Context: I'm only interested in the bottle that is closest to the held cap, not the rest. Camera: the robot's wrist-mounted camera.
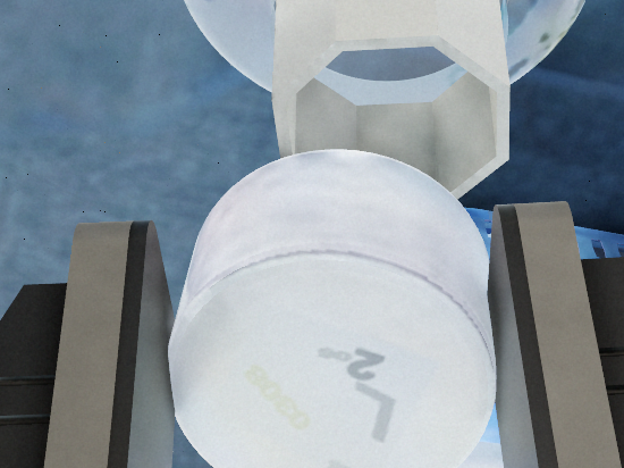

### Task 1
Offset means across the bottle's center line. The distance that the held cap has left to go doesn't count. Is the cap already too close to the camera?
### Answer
No
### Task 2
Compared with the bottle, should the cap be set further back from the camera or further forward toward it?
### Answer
Further forward
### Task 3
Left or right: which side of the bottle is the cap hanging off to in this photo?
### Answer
left
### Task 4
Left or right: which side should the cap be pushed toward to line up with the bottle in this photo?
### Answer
right
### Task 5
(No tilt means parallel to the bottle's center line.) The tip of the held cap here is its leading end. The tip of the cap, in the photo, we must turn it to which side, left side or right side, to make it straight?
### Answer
left
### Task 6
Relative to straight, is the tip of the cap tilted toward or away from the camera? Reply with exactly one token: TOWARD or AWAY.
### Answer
AWAY
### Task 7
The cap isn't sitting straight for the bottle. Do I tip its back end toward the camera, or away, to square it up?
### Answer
Away
